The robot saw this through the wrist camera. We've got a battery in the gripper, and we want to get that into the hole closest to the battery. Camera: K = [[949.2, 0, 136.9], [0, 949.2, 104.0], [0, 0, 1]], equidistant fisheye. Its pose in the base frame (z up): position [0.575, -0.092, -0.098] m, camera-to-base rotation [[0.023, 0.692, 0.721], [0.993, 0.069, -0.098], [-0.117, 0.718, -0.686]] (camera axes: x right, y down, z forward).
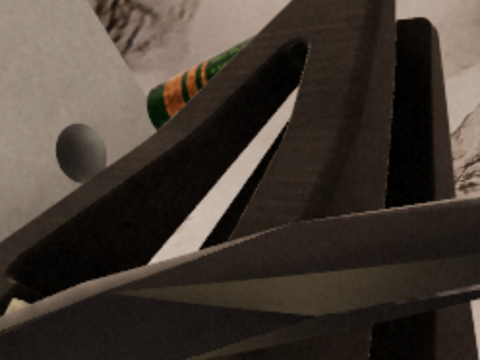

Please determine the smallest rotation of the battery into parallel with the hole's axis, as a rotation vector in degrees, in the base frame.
[9, 8, 4]

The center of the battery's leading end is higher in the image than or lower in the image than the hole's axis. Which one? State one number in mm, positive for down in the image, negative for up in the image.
-1.6

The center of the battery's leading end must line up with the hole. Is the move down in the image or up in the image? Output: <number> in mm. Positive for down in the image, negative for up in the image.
+1.6

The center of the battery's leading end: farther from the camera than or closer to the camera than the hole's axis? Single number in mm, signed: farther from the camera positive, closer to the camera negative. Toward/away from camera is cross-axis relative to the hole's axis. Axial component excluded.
-2.1

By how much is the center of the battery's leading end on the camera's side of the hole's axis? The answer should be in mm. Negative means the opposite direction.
+2.1

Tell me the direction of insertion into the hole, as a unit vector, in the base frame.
[0.70, -0.65, -0.30]

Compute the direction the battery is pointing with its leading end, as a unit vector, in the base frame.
[0.68, -0.72, -0.10]

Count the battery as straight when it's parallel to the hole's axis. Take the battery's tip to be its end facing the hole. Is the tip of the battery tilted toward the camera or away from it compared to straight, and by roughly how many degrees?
Toward the camera, 11°
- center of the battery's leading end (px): (163, 115)
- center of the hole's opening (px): (81, 153)
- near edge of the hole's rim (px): (57, 161)
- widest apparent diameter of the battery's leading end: 60 px
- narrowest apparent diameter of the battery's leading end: 37 px
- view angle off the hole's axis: 35 deg
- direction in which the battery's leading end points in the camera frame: [-0.69, 0.35, 0.63]
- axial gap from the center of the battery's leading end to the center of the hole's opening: 29.3 mm
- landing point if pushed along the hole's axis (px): (70, 148)
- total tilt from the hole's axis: 12 deg
